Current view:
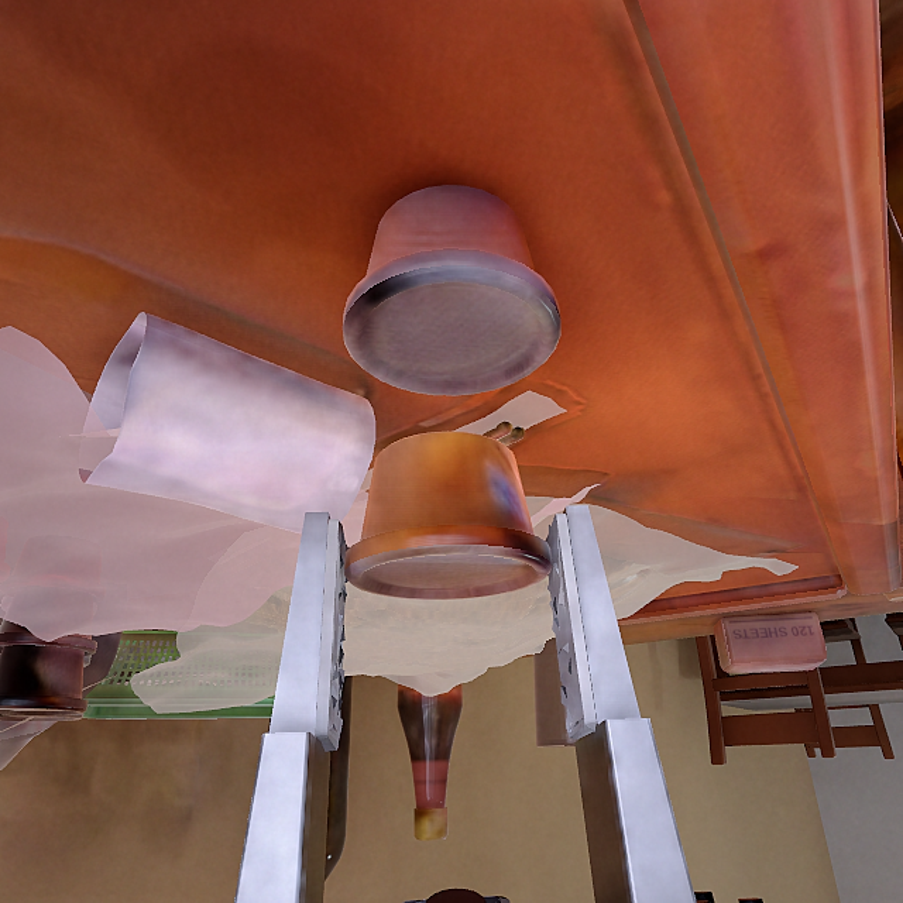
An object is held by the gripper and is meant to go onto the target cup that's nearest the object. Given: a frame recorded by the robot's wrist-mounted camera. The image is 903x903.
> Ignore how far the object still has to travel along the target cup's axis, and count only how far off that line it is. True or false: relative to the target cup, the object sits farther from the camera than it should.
True
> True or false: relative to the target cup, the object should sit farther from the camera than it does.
False
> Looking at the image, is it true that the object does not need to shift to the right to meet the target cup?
No
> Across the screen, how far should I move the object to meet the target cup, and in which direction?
2.0 mm to the right
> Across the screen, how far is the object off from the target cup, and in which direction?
2.0 mm to the left
